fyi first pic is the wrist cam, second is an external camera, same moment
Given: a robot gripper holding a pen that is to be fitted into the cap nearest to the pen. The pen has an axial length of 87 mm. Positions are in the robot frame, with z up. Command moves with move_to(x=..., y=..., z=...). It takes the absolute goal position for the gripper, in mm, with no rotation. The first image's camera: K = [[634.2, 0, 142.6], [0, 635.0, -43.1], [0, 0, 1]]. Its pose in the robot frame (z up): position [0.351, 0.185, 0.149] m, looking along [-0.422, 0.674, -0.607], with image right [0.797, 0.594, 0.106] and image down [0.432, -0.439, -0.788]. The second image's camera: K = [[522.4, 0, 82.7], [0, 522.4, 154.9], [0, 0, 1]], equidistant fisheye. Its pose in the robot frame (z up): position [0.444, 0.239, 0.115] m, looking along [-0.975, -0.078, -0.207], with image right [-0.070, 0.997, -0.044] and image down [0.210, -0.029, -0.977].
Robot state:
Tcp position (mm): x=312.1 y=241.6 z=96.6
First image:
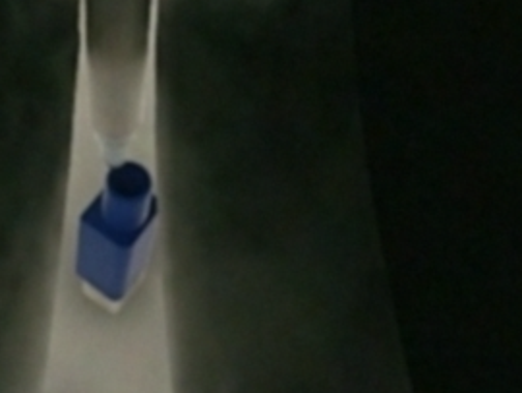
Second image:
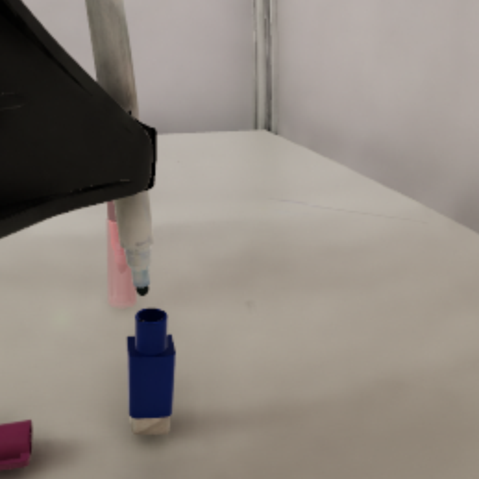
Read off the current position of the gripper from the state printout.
x=312.1 y=241.6 z=96.6
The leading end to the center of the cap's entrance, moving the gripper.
move_to(x=314.5, y=243.7, z=91.4)
